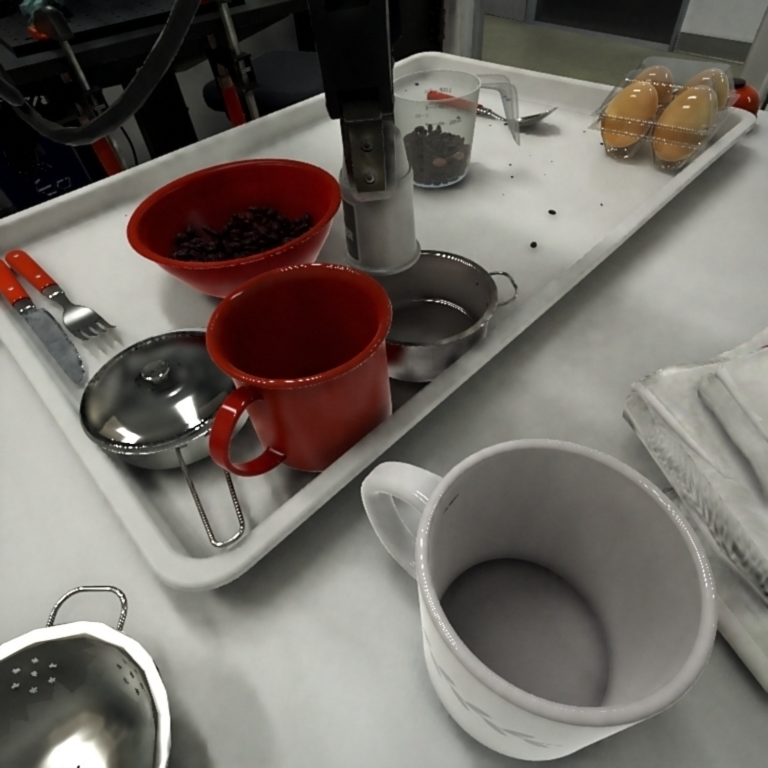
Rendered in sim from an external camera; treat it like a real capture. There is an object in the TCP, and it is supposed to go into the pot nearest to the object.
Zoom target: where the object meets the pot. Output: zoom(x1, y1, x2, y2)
zoom(200, 80, 580, 460)
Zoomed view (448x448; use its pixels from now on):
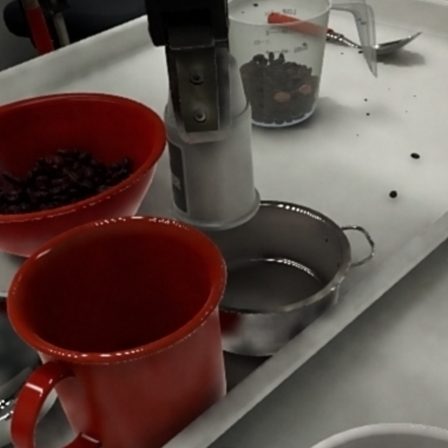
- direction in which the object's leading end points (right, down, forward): [0.07, 0.66, 0.75]

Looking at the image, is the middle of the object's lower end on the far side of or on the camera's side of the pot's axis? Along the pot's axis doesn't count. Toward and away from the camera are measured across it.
far side

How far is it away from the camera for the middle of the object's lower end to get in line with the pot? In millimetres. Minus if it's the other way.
-4
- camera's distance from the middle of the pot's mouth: 31.7 cm
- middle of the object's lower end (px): (214, 204)
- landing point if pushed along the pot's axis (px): (218, 249)
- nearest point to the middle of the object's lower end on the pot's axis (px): (256, 205)
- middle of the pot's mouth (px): (258, 251)

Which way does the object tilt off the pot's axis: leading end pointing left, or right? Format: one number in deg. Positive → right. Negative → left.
0
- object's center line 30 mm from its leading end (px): (210, 149)
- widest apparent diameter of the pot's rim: 169 px
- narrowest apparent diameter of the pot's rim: 104 px
